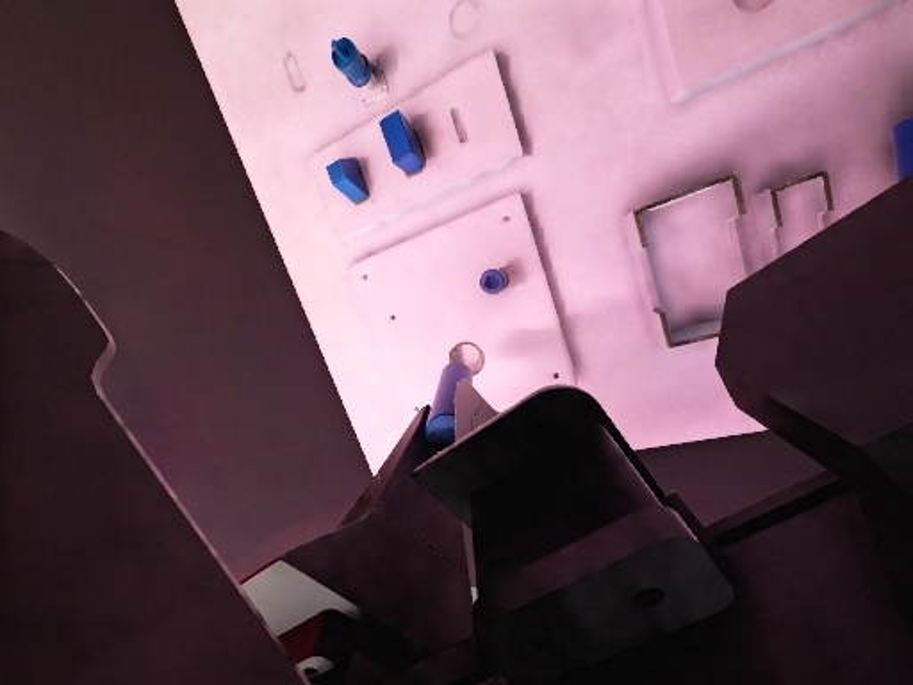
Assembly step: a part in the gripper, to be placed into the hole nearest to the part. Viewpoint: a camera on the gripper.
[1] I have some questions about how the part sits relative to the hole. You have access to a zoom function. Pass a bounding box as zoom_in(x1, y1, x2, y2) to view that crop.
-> zoom_in(370, 300, 550, 480)
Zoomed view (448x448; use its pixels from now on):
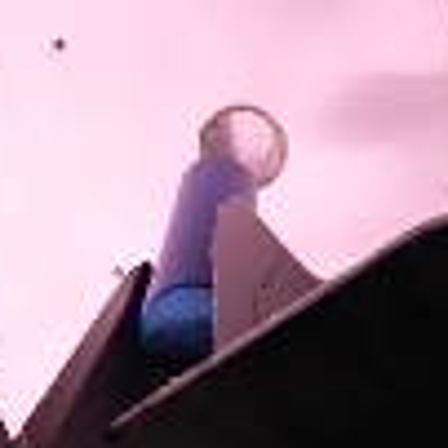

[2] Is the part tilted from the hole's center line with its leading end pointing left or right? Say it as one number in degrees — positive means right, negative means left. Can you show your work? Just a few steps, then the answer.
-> Leading end at [218, 192]
30 mm back along its center line: [206, 266]
If it were straight, that would be at [169, 254]
The difference has a component of 36.6 px right
At about 6.11 px/mm, that's 36.6 / 6.11 = 6.0 mm
Its back end leans asin(6.0 / 30) = 12° that way, so its leading end points left
Answer: -12

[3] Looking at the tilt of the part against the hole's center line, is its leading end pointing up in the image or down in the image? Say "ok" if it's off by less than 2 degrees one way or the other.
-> Up

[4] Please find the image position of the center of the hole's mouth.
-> [243, 148]

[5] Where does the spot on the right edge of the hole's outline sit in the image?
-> [281, 151]

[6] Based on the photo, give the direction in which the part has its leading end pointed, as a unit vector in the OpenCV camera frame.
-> [0.06, -0.28, 0.96]

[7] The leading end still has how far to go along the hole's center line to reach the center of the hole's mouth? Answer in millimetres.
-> Can't tell exactly at this size: roughly 21 to 40 mm. A closer look would help.

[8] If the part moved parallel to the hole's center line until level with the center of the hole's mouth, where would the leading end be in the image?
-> [257, 141]
